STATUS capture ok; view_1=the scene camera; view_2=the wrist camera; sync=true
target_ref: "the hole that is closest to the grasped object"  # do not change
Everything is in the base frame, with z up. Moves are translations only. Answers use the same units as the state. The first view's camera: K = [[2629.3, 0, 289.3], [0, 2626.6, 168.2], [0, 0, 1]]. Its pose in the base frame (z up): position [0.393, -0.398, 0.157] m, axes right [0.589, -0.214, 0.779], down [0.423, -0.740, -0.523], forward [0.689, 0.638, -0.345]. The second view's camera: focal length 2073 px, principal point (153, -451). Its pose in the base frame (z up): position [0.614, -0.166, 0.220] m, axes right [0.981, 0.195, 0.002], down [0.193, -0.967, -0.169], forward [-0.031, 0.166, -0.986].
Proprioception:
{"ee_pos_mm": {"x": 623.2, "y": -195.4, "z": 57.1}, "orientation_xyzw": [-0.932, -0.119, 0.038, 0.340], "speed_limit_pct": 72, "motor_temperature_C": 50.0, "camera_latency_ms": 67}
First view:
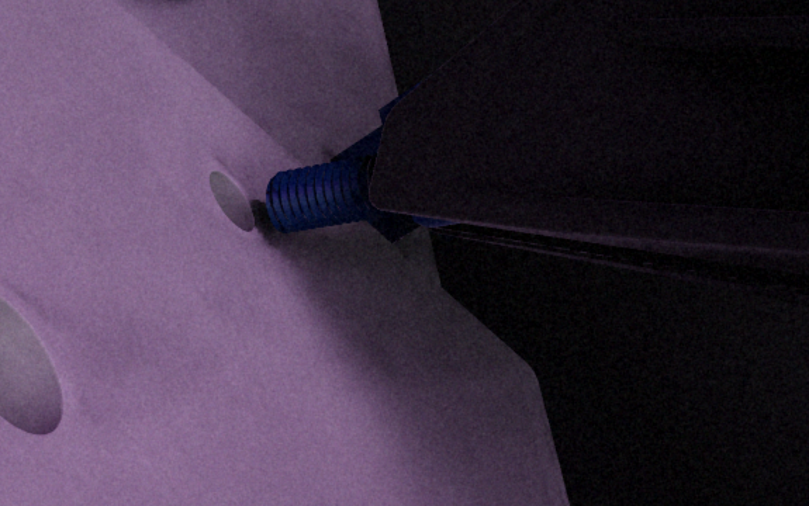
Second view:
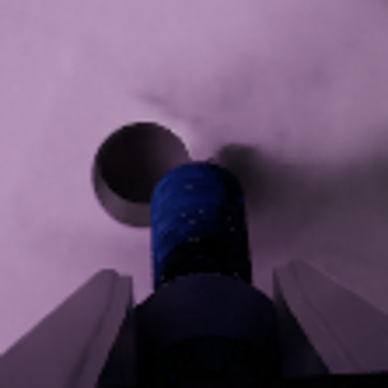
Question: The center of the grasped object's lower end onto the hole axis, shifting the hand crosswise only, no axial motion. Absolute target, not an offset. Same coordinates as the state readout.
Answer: {"x": 618.5, "y": -194.8, "z": 57.1}

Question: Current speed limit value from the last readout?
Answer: 72%
